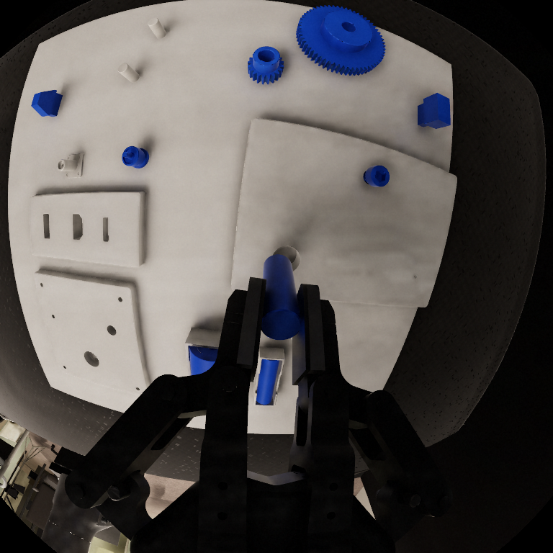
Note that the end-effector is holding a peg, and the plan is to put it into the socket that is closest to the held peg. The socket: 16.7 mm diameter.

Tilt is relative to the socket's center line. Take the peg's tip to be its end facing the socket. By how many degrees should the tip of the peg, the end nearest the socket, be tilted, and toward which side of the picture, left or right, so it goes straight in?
7° to the left
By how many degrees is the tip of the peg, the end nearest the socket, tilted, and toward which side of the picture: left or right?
7° to the right
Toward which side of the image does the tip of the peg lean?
Right
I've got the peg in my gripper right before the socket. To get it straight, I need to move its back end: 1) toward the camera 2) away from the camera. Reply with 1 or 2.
1
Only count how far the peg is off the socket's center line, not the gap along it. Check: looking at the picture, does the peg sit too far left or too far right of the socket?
Too far left
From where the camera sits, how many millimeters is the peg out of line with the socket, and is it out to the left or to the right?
6.1 mm, to the left
